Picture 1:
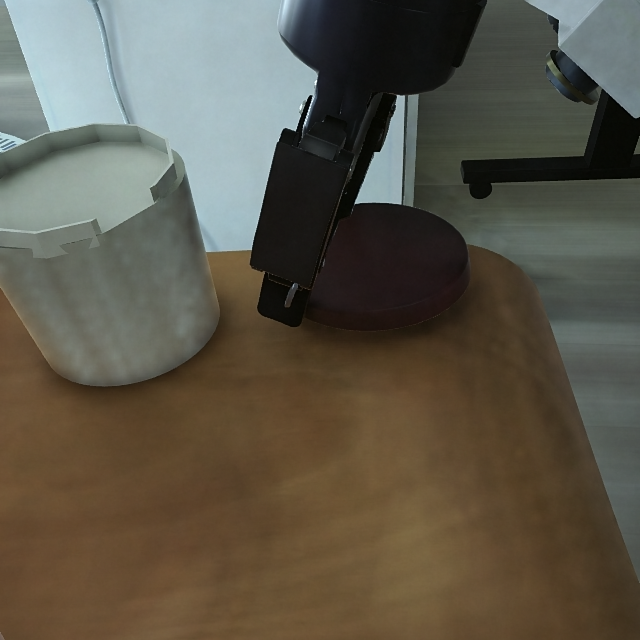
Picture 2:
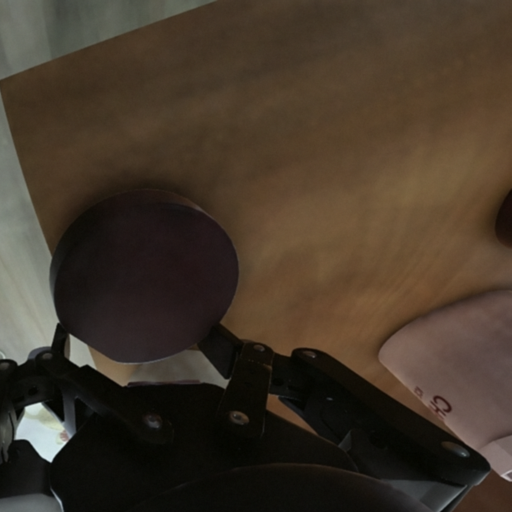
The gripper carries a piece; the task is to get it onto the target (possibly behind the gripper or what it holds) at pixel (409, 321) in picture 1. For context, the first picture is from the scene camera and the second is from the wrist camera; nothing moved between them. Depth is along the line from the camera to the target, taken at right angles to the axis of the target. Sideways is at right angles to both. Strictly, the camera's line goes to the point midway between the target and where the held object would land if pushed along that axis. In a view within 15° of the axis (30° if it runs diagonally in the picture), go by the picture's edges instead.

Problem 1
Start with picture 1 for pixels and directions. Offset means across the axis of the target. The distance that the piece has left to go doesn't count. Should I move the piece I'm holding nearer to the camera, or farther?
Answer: I should move it nearer.
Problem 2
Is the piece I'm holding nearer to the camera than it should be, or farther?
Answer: It's farther than it should be.
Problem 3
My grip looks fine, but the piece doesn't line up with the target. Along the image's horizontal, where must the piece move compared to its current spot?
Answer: To the right of it.
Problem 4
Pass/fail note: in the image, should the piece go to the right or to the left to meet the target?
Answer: To the right
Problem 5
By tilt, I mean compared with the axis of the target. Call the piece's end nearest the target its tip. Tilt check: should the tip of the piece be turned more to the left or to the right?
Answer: left
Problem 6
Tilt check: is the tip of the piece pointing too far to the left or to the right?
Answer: right
